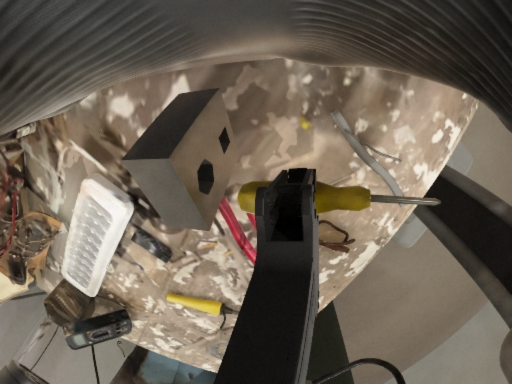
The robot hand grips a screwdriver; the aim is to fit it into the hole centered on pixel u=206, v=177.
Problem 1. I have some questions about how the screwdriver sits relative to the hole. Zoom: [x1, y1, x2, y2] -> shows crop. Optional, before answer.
[110, 100, 340, 330]
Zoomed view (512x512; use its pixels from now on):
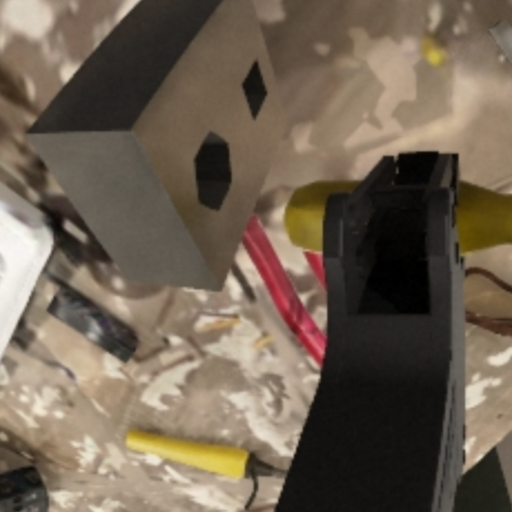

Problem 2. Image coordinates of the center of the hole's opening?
(214, 171)

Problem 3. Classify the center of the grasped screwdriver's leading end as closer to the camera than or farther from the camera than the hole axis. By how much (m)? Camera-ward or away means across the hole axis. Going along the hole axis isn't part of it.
farther, 0.0192 m

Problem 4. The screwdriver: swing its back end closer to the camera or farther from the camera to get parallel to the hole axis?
farther

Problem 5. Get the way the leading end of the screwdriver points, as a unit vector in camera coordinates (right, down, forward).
[-0.94, 0.00, 0.35]

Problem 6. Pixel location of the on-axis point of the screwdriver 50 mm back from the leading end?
(431, 219)

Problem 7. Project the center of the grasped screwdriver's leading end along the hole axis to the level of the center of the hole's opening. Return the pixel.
(236, 215)

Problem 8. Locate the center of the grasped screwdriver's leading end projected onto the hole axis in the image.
(271, 173)

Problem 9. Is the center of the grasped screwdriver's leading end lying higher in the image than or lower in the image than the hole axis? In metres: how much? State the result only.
lower, 0.0150 m

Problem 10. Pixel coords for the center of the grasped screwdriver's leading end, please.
(290, 218)

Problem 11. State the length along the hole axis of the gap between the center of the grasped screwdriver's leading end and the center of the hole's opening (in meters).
0.0209 m

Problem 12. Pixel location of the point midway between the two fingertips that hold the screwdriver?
(435, 210)

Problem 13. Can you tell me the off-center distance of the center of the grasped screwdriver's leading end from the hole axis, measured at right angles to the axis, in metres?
0.0243 m
